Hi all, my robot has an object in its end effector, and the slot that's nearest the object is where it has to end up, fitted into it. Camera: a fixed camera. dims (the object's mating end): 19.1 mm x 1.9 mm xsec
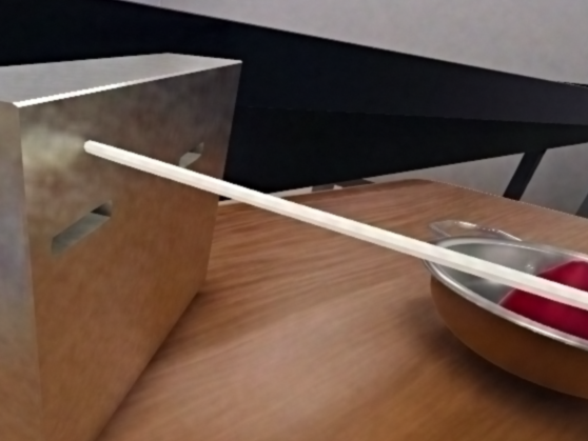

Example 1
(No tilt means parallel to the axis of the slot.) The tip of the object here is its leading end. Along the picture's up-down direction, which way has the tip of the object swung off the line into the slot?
Upward
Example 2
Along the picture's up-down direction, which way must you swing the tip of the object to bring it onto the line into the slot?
Downward
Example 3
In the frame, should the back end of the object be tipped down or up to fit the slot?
up
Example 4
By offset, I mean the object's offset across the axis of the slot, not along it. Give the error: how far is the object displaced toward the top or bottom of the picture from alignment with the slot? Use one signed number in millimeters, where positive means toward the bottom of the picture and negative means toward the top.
-12.6 mm
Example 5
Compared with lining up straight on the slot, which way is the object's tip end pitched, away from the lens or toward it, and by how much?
Toward the lens, 11°
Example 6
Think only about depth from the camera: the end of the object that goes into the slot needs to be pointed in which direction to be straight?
Away from the camera
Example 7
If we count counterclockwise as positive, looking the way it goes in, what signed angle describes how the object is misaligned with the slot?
-19°
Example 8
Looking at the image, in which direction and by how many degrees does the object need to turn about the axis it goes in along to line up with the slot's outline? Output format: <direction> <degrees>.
counterclockwise 19
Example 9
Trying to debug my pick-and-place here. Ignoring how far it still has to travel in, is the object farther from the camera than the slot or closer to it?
Closer
